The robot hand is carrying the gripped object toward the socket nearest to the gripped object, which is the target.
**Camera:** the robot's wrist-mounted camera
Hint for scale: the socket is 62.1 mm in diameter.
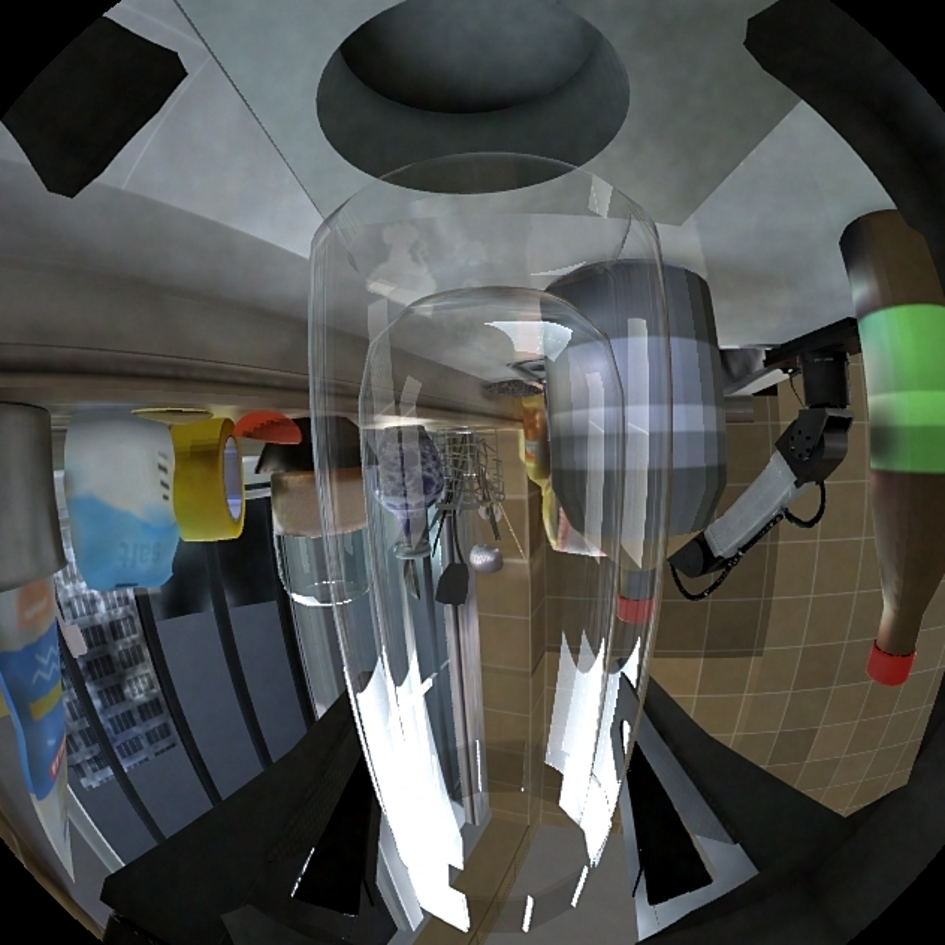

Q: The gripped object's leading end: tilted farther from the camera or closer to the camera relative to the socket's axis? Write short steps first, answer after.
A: If it were straight, the gripped object would be seen about 60° from end-on
It's seen about 65° from end-on
Its tail end leans 65 - 60 = 5° farther from the camera, so its leading end points closer to the camera
Answer: Closer
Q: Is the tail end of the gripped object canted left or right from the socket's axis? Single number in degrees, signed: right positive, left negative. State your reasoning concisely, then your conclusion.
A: Leading end at (484, 233)
50 mm back along its center line: (494, 514)
If it were straight, that would be at (500, 519)
The difference has a component of 5.9 px left
At about 5.92 px/mm, that's 5.9 / 5.92 = 1.0 mm
Its tail end leans asin(1.0 / 50) = 1° that way, so its leading end points right
Answer: -1
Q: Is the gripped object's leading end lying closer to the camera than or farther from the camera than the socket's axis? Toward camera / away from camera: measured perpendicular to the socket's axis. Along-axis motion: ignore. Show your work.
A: Leading end at (484, 233), socket at (474, 113)
Gap along the axis ≈ 29.7 mm
Pushed straight in, it lands at (475, 121)
Its miss has a component of 8.5 px farther from the camera
Scale that way ≈ 3.16 px/mm
Offset = 8.5 / 3.16 = 2.7 mm
Answer: Farther
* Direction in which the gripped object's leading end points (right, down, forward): [-0.04, -0.99, -0.16]
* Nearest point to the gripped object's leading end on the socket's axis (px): (483, 226)
